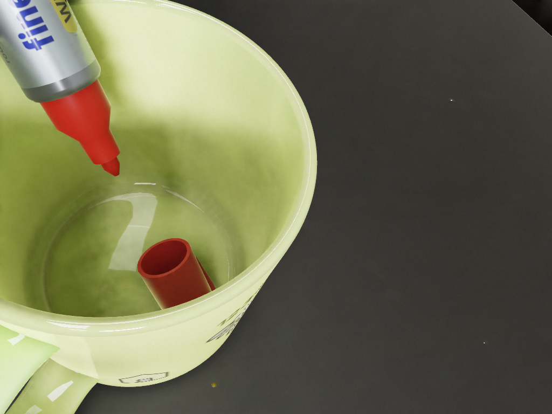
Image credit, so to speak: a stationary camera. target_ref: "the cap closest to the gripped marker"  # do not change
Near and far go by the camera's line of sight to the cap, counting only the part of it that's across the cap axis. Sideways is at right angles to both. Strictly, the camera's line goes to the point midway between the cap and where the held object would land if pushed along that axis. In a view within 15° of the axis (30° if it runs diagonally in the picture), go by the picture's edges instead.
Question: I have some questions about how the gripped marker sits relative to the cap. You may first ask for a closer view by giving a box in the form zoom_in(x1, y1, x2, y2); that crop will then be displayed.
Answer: zoom_in(0, 0, 320, 320)
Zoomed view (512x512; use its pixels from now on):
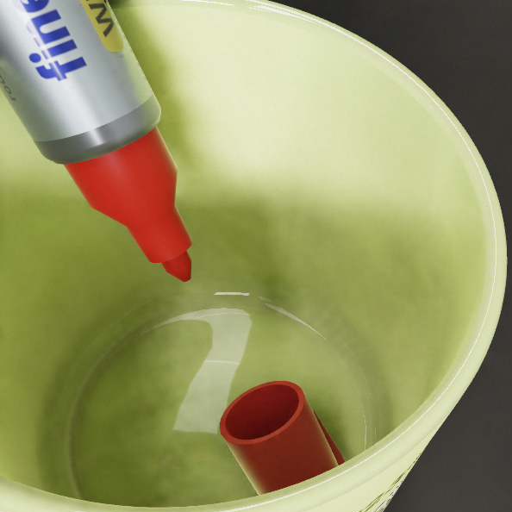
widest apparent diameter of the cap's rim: 80 px
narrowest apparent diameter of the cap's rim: 46 px
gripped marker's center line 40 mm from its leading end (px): (53, 43)
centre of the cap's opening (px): (261, 410)

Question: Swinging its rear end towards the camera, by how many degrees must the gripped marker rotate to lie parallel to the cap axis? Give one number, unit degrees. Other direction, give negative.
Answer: -1

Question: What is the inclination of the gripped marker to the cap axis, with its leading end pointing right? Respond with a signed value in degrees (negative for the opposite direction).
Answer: 1
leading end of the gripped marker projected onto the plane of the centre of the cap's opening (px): (259, 411)
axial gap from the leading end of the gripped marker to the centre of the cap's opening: 32 mm
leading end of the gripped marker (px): (187, 280)
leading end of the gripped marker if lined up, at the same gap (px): (190, 279)
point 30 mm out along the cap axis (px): (194, 287)
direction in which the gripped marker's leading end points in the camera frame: [0.24, 0.76, 0.60]

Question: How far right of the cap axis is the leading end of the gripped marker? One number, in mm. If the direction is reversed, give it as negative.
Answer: -1
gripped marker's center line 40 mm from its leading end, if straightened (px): (56, 41)
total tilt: 1 degree
